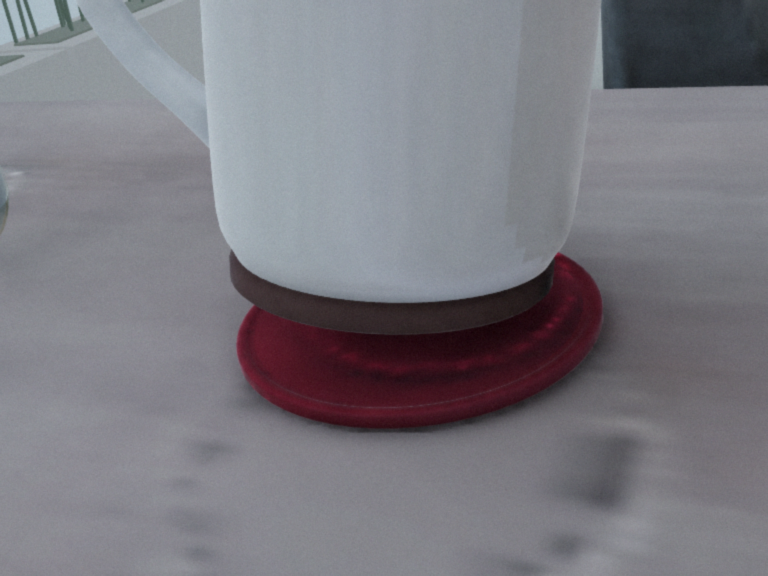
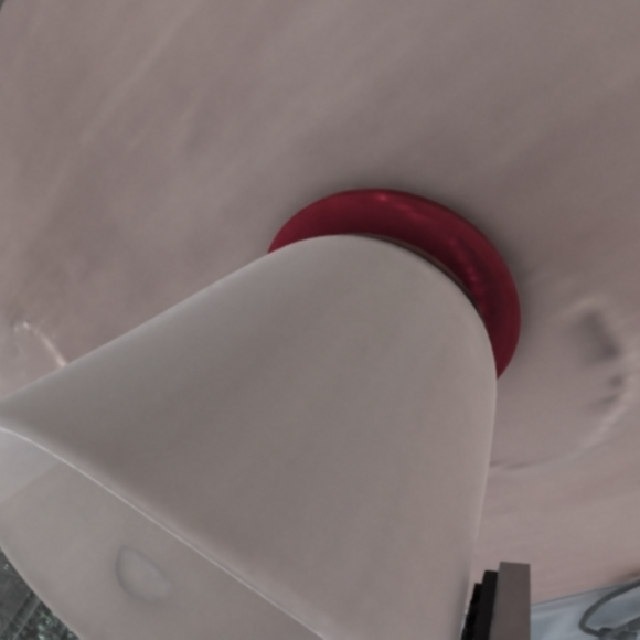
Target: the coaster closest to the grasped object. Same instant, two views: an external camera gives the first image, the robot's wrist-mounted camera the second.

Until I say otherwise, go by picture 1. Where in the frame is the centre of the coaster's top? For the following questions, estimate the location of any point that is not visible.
x=416, y=308

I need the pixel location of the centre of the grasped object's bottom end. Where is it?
x=391, y=272

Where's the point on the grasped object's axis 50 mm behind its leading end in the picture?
x=395, y=56

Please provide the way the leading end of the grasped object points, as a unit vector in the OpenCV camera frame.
[-0.01, 0.93, 0.36]

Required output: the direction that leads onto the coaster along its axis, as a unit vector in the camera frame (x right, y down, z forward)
[0.14, 0.88, 0.45]

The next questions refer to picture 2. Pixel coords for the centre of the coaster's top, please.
x=383, y=319

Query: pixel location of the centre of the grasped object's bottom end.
x=369, y=348

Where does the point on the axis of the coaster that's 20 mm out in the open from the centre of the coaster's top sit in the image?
x=365, y=357

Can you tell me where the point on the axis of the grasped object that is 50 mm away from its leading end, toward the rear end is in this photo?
x=303, y=445

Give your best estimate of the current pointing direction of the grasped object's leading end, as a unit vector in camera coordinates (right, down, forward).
[0.31, -0.23, 0.92]

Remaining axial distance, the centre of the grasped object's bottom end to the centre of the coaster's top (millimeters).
10.6 mm

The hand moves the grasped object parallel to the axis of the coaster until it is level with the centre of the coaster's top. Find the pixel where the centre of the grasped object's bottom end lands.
x=378, y=328

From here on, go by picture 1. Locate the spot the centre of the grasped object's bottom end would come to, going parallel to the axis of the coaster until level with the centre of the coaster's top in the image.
x=397, y=311

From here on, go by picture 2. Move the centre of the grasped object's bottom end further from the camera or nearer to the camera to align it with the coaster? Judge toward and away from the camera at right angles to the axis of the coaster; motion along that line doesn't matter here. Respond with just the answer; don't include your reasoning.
Nearer

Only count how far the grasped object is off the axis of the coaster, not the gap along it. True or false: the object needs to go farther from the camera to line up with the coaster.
False

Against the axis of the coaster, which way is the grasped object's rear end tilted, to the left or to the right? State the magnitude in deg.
Left, 5°

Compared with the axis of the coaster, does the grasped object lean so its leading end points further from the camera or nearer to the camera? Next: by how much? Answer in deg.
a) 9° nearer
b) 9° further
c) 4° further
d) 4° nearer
b
